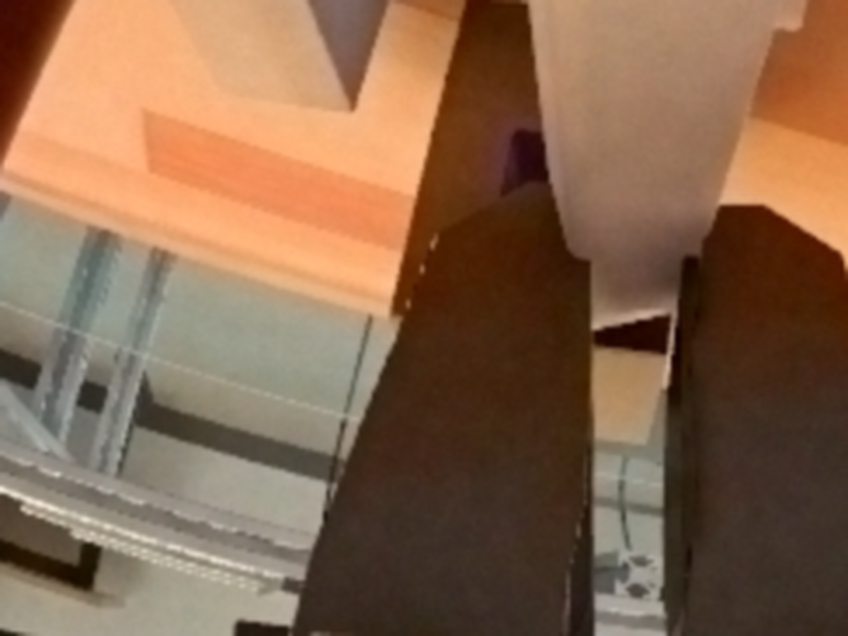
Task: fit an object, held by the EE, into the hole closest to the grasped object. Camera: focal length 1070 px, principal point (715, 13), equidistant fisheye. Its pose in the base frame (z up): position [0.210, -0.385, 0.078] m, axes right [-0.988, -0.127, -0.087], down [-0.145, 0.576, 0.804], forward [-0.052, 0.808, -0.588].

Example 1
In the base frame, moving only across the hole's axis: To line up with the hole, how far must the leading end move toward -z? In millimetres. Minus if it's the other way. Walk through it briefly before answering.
Move to the right ≈ -5.4 mm, along [-0.99, -0.01, -0.10]
Move further from the camera ≈ 9.2 mm, along [0.10, 0.00, -0.99]
z: -5.4 × -0.1 + 9.2 × -0.99 = -8.6 mm
=> 8.6

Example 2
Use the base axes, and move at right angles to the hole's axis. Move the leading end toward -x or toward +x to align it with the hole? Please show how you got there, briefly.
Move to the right ≈ -5.4 mm, along [-0.99, -0.01, -0.10]
Move further from the camera ≈ 9.2 mm, along [0.10, 0.00, -0.99]
x: -5.4 × -0.99 + 9.2 × 0.1 = 6.3 mm
=> +x

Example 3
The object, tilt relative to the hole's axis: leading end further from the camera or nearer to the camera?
further

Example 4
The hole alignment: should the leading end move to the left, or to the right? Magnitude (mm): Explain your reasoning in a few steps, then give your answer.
Leading end at (622, 271), hole at (569, 194)
Gap along the axis ≈ 2.9 mm
Pushed straight in, it lands at (621, 282)
Its miss has a component of 55.2 px to the right
Scale that way ≈ 10.15 px/mm
Offset = 55.2 / 10.15 = 5.4 mm
=> left, 5.4 mm

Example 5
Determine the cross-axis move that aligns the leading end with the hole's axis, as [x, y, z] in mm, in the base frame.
[6.3, 0.1, -8.6]

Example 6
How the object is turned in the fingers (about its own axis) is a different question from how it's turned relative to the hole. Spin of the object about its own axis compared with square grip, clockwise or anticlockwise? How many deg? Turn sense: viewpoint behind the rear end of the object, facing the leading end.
anticlockwise, 14 deg

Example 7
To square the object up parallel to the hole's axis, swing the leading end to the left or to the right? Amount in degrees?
left, 1 deg

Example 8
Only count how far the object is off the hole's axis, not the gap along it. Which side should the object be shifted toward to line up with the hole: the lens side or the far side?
the far side

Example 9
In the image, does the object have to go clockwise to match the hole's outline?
Yes.

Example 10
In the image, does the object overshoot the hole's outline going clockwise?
No.

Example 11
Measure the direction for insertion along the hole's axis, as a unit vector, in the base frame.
[-0.01, 1.00, 0.00]

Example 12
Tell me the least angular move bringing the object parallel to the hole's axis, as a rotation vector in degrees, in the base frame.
[7, 0, 0]

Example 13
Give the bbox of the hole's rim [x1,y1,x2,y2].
[490, 128, 645, 264]

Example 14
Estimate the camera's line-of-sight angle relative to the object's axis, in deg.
15 deg

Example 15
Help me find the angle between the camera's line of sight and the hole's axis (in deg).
26 deg

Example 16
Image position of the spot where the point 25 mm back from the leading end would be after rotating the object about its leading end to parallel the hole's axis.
(635, 146)

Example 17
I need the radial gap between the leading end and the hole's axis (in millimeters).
10.7 mm
